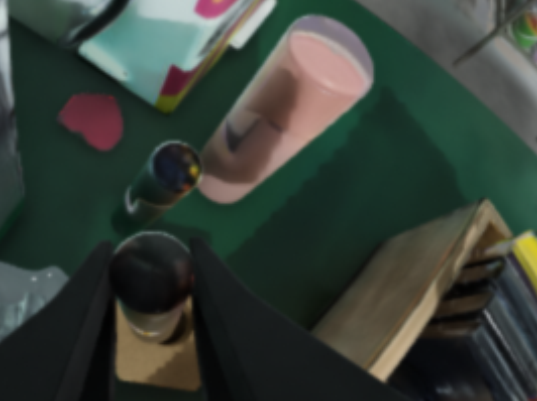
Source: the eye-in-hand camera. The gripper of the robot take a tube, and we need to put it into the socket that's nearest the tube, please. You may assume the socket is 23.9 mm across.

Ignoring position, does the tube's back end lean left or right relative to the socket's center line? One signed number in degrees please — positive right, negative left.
-8.9
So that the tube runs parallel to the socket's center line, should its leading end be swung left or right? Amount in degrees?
8.9° left
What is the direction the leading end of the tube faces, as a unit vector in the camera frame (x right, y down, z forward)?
[-0.05, 0.47, 0.88]
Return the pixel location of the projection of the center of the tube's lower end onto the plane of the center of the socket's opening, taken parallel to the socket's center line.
(145, 321)
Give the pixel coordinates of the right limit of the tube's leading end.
(175, 321)
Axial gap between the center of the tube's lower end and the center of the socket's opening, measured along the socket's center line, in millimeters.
Hard to tell from nearly end-on: about 19 to 42 mm. A side view would help.
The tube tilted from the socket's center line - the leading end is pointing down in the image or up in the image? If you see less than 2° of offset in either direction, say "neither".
Down
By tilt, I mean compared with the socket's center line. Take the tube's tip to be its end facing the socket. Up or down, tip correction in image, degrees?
Up 5.9°
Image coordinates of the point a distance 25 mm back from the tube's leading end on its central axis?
(152, 313)
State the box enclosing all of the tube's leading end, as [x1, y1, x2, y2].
[129, 299, 175, 343]
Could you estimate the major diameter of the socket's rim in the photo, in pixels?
50
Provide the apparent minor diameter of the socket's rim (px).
49
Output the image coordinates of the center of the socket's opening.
(170, 321)
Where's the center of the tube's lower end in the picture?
(152, 321)
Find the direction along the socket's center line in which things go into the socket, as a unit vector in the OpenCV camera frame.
[-0.21, 0.37, 0.91]
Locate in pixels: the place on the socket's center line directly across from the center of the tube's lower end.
(179, 321)
